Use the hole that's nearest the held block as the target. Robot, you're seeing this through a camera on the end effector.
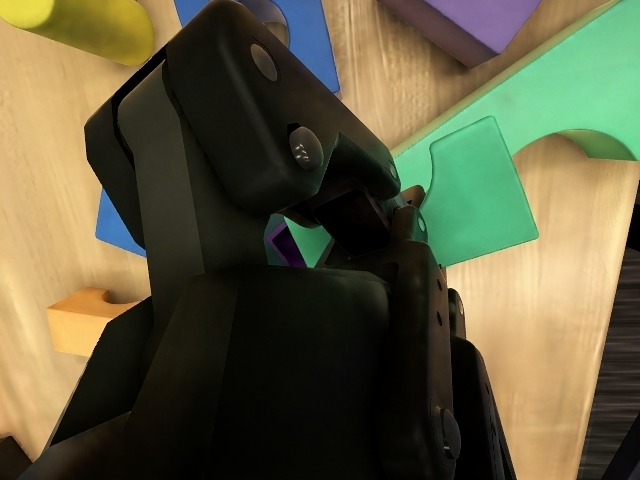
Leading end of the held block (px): [319, 245]
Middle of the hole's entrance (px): [312, 255]
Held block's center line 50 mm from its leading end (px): [431, 201]
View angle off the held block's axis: 63 degrees
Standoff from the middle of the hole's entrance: 13.7 mm
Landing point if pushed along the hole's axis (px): [296, 259]
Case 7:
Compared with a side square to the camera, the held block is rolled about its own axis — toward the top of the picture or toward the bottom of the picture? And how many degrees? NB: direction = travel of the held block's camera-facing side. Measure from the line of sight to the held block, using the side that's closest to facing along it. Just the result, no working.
Down, 8 degrees
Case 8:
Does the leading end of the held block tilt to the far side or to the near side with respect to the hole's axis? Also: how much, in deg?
Near side, 1 degree
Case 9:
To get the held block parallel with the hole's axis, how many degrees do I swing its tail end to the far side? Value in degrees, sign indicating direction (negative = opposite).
-1
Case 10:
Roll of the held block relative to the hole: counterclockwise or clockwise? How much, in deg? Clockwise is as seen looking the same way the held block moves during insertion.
Clockwise, 8 degrees
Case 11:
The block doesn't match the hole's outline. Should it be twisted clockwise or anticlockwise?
anticlockwise
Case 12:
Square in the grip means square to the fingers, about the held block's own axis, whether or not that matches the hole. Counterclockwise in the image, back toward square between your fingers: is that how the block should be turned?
Yes
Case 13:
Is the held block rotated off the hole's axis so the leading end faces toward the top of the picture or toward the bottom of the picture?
Up
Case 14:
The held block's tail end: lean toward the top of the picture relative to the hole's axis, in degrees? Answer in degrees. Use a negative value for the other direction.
-9
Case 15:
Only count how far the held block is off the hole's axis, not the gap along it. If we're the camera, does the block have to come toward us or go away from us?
away from us
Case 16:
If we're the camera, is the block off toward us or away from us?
toward us
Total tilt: 9 degrees
